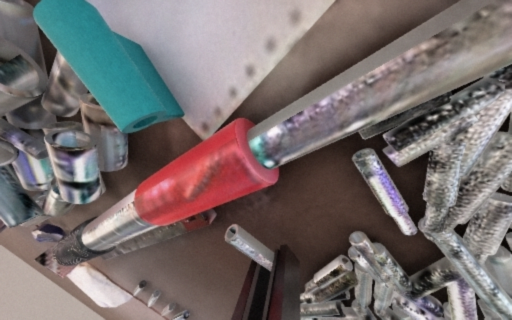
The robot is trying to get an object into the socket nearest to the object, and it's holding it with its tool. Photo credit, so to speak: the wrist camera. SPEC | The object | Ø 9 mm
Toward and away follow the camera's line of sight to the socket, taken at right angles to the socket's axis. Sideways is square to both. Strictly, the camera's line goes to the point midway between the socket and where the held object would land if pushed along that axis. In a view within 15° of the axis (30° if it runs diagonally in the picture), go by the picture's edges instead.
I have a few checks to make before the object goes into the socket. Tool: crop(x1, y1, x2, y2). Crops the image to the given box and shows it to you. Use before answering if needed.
crop(50, 40, 310, 300)
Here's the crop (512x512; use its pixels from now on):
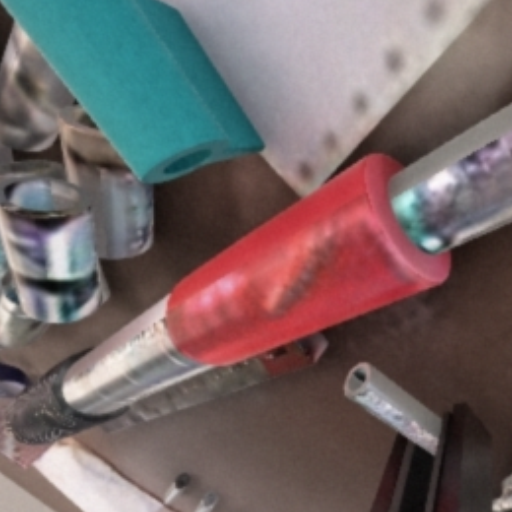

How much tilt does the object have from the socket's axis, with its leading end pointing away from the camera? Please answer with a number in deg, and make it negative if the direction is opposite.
-10

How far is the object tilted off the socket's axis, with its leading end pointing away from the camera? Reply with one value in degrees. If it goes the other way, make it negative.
-10

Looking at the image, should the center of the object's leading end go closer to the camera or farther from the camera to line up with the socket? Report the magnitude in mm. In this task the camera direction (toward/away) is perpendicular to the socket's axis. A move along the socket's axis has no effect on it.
farther, 2.2 mm

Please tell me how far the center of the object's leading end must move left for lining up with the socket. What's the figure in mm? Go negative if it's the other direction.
1.9

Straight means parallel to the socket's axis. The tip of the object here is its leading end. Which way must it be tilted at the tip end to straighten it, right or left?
right

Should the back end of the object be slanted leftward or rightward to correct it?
It should be slanted leftward.

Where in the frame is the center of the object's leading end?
(357, 378)

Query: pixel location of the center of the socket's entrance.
(188, 161)

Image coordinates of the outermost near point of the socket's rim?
(184, 156)

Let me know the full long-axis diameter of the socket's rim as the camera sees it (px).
54 px

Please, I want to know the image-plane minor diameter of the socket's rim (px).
13 px

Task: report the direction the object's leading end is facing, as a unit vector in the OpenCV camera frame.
[-0.59, -0.67, -0.46]

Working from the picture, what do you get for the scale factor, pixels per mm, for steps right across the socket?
5.4

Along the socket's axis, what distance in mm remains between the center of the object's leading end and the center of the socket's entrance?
60.0 mm

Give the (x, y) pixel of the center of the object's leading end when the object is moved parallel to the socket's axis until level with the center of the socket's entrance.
(196, 154)

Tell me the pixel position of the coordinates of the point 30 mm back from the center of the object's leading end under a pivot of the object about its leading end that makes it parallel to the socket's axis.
(417, 463)
